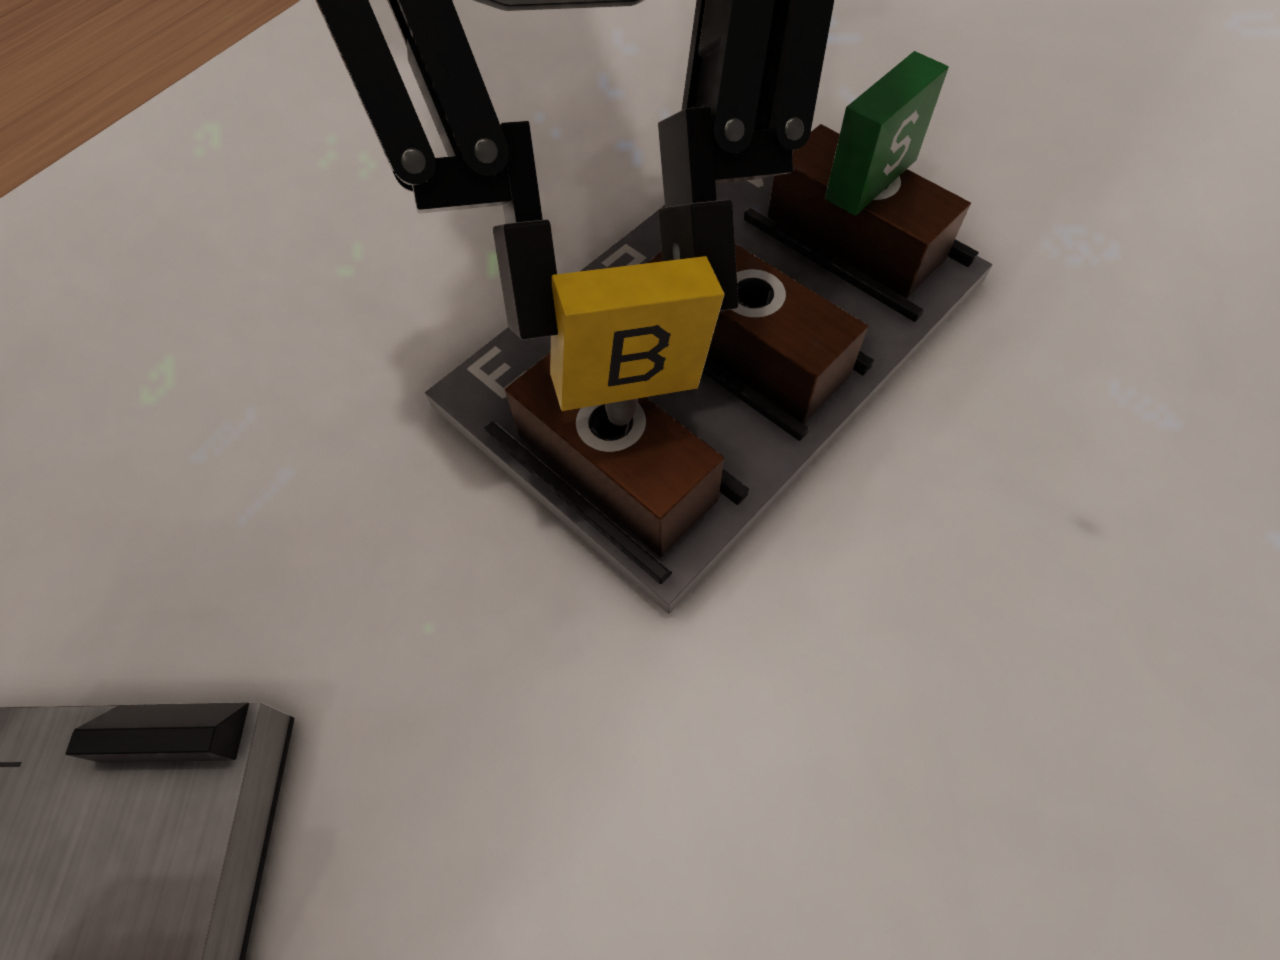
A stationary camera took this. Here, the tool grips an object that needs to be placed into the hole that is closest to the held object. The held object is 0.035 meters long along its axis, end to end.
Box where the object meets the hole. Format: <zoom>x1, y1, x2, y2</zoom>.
<zoom>550, 300, 710, 460</zoom>
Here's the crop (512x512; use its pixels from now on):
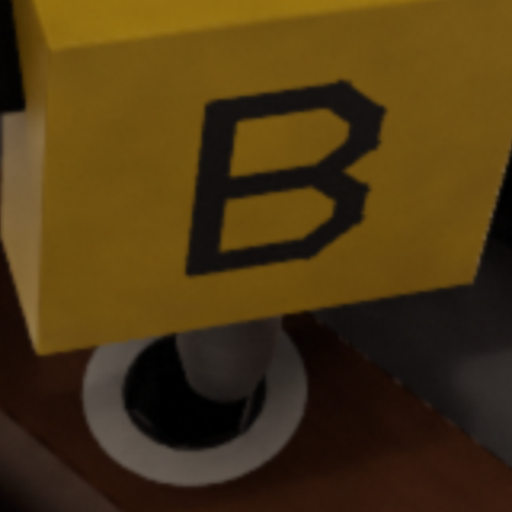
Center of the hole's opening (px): (194, 389)
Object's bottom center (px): (222, 374)
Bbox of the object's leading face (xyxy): [179, 341, 263, 409]
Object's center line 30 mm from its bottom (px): (274, 21)
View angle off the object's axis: 37°
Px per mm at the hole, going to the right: 16.1
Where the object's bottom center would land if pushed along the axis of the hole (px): (223, 393)
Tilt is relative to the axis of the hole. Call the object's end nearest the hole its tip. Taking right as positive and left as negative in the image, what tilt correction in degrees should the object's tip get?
8°
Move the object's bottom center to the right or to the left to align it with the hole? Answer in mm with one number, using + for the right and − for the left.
-1.8
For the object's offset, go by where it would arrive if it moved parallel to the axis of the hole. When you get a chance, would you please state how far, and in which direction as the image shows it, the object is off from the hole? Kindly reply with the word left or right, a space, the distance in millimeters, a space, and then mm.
right 1.8 mm
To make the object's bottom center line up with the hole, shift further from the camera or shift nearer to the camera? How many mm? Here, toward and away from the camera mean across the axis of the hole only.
Further, 0.5 mm
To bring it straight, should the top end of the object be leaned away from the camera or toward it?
Lean it 2 degrees toward the camera.
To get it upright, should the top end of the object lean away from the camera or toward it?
toward
